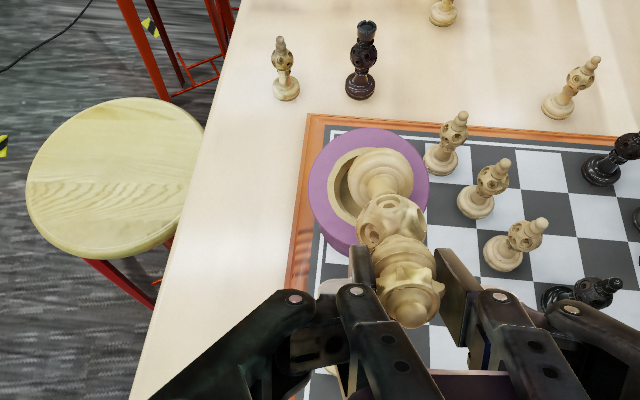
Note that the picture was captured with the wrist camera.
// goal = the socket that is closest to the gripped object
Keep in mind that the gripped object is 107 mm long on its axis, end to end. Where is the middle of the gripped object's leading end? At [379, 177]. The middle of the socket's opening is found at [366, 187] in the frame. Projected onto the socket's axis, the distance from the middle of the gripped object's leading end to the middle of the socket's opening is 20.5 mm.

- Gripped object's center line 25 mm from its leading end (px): [386, 199]
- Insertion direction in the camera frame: [0.18, 0.05, 0.98]
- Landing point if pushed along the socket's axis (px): [381, 181]

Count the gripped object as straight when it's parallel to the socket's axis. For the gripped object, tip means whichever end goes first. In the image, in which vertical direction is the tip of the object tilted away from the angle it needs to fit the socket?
Up

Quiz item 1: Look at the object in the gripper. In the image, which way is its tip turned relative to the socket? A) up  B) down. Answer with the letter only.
A

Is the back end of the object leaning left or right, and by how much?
Right, 9.1°

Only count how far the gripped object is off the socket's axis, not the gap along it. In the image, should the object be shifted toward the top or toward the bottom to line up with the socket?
Toward the bottom

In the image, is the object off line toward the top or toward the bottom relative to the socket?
Toward the top
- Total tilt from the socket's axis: 33.9 deg
